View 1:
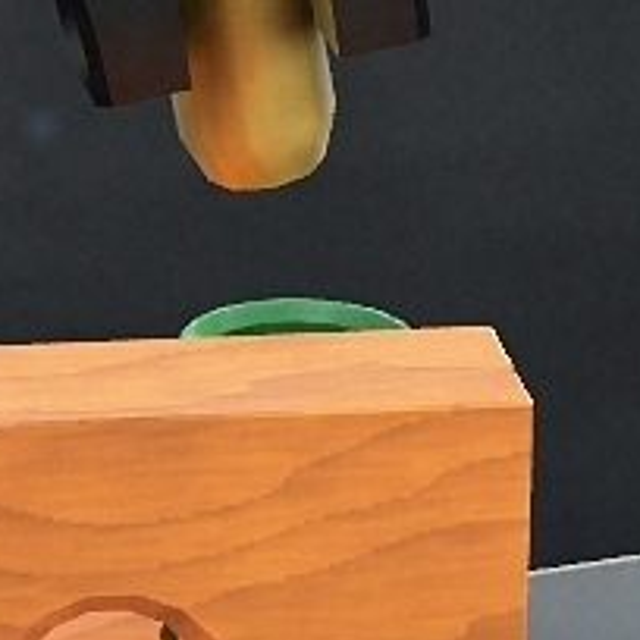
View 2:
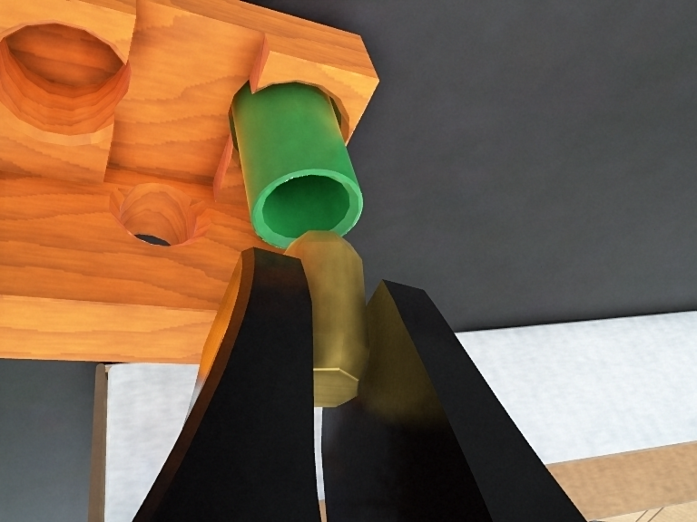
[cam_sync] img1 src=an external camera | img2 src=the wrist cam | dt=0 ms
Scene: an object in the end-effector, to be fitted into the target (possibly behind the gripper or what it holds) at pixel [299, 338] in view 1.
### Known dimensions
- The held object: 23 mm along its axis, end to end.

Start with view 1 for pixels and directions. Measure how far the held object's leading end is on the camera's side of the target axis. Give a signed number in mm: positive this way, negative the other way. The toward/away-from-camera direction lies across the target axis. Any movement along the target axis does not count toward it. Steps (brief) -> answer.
View 1: leading end at (267, 170), target at (299, 338)
View 2: leading end at (320, 250), target at (307, 213)
Let g be the gap along the axis, d the offset away from view 1's camera, and s the offset to the right in view 1
s ≈ -2.6 mm
In view 1 it looks 12.5 mm out along the axis: 0.94 g + 0.34 d = 12.5
In view 2 it looks 5.5 mm out along the axis: 0.73 g - 0.53 d + 0.44 s = 5.5
Solving: g = 11.9 mm, d = 3.9 mm
=> -3.9
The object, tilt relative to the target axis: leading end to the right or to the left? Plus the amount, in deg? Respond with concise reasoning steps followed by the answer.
Leading end at (267, 170)
10 mm back along its center line: (243, 45)
If it were straight, that would be at (269, 42)
The difference has a component of 25.4 px to the left
At about 13.5 px/mm, that's 25.4 / 13.5 = 1.9 mm
Its tail end leans asin(1.9 / 10) = 11° that way, so its leading end points to the right
=> 11 degrees right
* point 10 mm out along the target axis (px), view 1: (301, 211)
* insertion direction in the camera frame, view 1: [-0.01, 0.92, 0.39]
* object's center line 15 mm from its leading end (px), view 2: (322, 335)
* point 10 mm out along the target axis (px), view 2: (319, 261)
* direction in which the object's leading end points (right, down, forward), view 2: [-0.05, -0.71, 0.70]
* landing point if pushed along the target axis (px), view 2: (305, 192)
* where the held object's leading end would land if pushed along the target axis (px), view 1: (264, 320)
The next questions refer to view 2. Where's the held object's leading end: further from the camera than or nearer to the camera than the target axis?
nearer
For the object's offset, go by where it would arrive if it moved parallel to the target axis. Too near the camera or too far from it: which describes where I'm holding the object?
Too near the camera.
